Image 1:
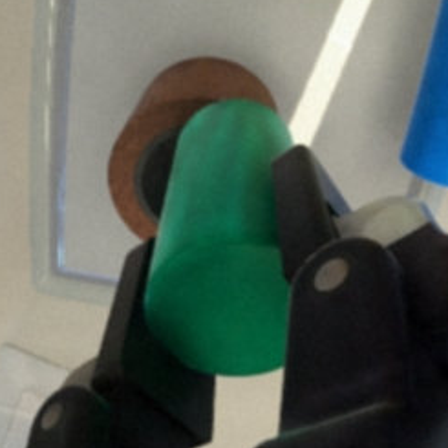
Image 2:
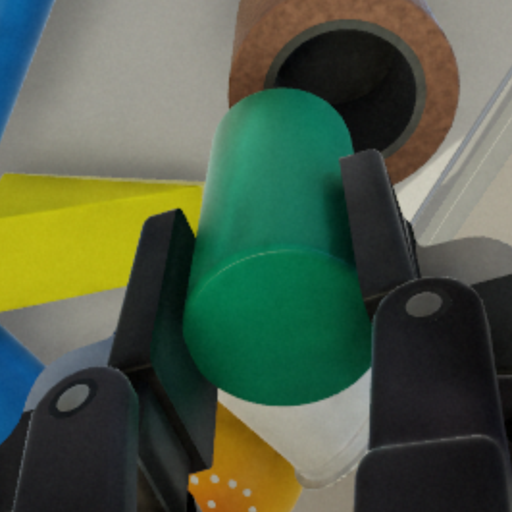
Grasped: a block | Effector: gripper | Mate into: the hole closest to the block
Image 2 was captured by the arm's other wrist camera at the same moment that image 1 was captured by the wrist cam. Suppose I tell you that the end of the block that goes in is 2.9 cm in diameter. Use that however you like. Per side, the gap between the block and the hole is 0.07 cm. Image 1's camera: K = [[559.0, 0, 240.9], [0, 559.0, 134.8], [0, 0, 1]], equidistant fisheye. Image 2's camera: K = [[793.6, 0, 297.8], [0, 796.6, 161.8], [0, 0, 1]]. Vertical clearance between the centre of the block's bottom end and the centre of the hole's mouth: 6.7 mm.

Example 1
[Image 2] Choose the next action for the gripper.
Move the block 14.1 mm right and 6.9 mm towards the camera. Then slide it straight in.
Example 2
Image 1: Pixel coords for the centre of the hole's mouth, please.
[197, 184]
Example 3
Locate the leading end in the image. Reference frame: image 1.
[235, 153]
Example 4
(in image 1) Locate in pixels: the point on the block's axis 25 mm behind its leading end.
[235, 202]
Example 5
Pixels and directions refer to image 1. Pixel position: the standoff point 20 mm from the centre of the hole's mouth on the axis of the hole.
[191, 222]
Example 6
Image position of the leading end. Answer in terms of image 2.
[281, 149]
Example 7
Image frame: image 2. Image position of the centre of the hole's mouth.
[344, 99]
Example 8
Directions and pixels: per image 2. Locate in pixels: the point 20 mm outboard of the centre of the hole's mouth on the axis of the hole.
[352, 142]
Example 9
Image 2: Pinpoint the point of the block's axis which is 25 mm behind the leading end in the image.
[282, 212]
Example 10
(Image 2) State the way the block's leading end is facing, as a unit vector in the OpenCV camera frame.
[-0.02, -0.46, 0.89]
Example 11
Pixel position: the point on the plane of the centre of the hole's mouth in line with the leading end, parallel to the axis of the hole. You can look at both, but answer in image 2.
[281, 135]
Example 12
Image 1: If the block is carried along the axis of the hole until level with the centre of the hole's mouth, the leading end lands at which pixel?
[235, 142]
